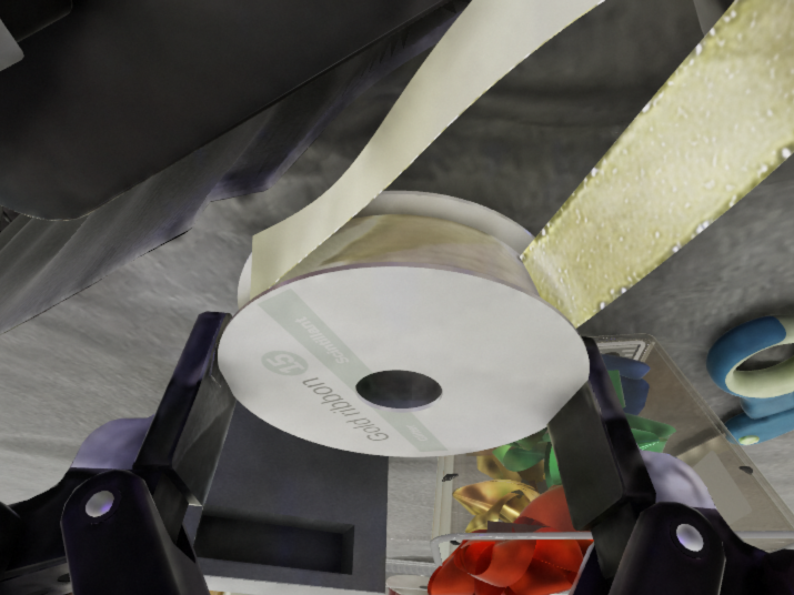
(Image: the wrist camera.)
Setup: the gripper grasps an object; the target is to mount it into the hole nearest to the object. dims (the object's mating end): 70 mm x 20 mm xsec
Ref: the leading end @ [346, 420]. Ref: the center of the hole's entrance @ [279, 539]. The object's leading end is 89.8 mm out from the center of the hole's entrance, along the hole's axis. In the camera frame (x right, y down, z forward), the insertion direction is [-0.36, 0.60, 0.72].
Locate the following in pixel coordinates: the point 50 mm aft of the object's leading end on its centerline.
[412, 337]
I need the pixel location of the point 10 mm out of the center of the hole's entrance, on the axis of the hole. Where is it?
[283, 534]
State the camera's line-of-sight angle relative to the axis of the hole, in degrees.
14.5°
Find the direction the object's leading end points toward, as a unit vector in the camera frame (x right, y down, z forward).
[-0.38, 0.57, 0.73]
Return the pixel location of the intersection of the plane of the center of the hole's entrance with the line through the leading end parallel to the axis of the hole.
[289, 500]
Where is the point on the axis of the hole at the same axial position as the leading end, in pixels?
[335, 472]
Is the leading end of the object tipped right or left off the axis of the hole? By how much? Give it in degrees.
left, 0.8°
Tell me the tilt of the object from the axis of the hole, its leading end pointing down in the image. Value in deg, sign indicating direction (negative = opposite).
-1.8
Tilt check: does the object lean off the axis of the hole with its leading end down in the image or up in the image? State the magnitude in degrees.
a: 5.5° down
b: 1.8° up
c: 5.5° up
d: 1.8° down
b
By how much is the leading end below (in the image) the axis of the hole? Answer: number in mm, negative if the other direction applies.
-17.1
